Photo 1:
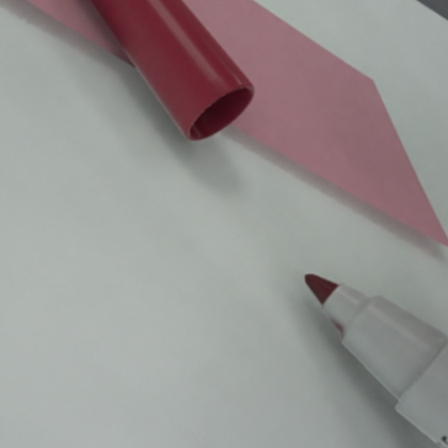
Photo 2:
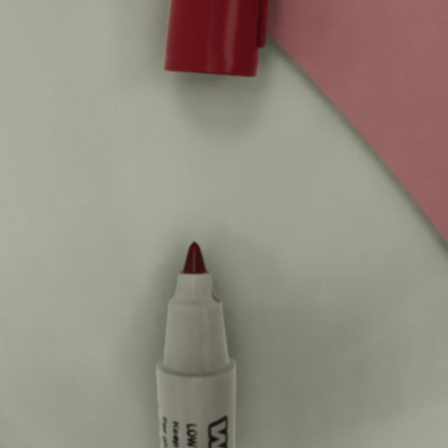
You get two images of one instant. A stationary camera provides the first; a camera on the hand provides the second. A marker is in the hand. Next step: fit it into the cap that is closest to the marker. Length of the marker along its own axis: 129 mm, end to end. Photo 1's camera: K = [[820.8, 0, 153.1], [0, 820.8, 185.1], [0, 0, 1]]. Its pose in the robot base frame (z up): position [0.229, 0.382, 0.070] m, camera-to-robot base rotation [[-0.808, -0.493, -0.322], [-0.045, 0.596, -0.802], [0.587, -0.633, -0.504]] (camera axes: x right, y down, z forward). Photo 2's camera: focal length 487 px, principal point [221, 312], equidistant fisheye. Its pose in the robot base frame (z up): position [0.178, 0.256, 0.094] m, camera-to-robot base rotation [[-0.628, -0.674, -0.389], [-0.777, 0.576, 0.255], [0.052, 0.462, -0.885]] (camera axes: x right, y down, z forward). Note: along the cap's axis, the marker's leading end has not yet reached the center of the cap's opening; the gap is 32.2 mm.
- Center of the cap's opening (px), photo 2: [210, 73]
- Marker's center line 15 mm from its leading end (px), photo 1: [375, 329]
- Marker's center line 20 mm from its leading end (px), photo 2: [195, 339]
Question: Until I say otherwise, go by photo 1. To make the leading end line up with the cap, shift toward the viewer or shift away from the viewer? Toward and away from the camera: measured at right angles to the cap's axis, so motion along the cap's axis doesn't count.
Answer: Toward
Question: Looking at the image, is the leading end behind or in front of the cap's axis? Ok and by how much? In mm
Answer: 2 mm behind
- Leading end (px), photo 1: [304, 274]
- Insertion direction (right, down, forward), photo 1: [-0.55, -0.77, 0.32]
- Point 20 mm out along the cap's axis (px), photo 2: [201, 187]
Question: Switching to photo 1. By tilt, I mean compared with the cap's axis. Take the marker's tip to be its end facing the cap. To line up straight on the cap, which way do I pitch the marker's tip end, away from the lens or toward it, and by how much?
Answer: Toward the lens, 3.2°
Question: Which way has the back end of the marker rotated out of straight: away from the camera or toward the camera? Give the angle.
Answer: Toward the camera, 3.2°
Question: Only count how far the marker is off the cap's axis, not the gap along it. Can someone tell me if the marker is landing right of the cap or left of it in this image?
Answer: It's landing left of it.
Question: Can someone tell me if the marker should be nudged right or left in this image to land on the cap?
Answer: It should be nudged right.
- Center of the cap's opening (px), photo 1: [221, 114]
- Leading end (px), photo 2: [194, 240]
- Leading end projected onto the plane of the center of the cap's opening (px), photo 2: [207, 73]
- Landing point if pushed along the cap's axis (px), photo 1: [199, 135]
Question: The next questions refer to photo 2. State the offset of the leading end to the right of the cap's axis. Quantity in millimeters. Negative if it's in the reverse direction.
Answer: -1
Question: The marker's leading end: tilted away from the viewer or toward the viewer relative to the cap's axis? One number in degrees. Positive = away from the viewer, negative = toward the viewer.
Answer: 14.9
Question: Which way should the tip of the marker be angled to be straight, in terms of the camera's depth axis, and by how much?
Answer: Toward the camera, 14.9°
